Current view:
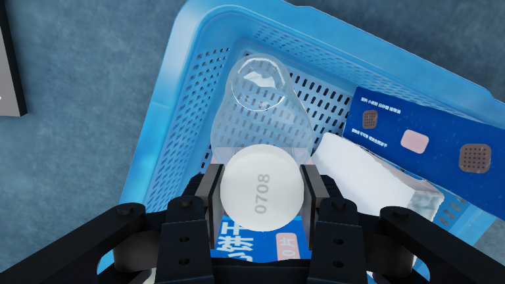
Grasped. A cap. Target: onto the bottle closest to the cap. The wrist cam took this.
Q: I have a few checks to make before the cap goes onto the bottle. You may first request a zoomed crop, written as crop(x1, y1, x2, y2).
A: crop(220, 100, 350, 230)
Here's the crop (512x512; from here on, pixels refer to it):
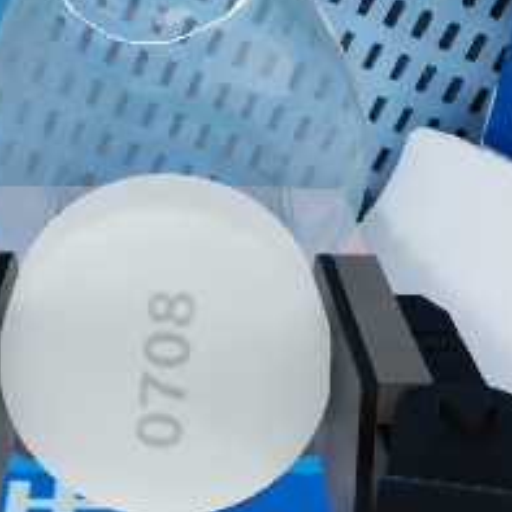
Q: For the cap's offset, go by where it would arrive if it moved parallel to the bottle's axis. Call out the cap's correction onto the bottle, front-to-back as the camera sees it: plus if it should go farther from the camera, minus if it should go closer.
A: -2.7 mm
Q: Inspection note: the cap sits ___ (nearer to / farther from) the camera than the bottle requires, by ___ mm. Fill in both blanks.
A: Farther from, 2.7 mm
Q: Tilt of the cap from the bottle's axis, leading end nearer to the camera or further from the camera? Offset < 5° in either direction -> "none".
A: further
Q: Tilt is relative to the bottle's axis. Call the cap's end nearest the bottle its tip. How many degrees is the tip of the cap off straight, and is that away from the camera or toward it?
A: 10°, away from the camera
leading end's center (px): (165, 316)
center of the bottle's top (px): (170, 272)
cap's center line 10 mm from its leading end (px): (165, 348)
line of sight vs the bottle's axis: 28°
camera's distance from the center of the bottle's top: 16.1 cm
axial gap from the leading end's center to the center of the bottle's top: 6.0 mm
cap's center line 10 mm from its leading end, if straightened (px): (166, 362)
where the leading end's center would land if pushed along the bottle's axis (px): (164, 292)
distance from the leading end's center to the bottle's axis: 2.8 mm
